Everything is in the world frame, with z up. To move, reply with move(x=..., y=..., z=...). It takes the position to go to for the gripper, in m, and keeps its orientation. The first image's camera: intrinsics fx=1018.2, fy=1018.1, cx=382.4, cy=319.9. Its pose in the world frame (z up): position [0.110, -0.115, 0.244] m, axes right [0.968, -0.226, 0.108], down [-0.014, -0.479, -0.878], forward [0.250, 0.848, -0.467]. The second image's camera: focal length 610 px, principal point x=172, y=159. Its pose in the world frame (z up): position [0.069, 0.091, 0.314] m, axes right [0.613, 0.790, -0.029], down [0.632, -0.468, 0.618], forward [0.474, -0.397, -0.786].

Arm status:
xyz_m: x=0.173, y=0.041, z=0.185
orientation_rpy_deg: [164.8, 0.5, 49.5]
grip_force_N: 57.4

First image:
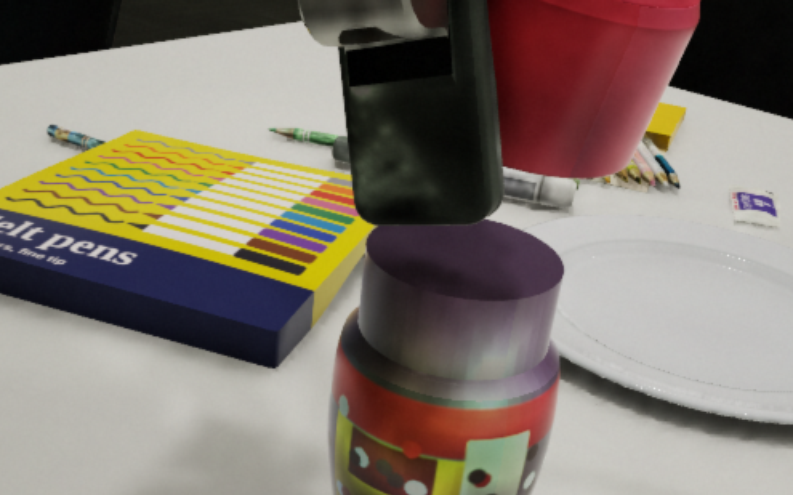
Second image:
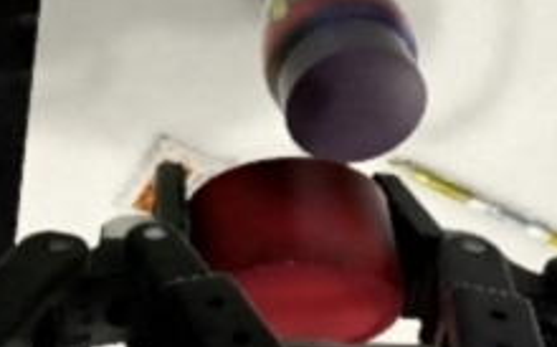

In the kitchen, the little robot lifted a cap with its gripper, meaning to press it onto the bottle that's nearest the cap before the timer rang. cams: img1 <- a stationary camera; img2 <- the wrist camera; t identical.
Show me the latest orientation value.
[164.8, 0.5, 49.5]
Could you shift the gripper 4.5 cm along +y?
move(x=0.173, y=0.086, z=0.185)
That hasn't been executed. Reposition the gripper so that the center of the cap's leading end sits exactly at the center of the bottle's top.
move(x=0.183, y=0.066, z=0.145)
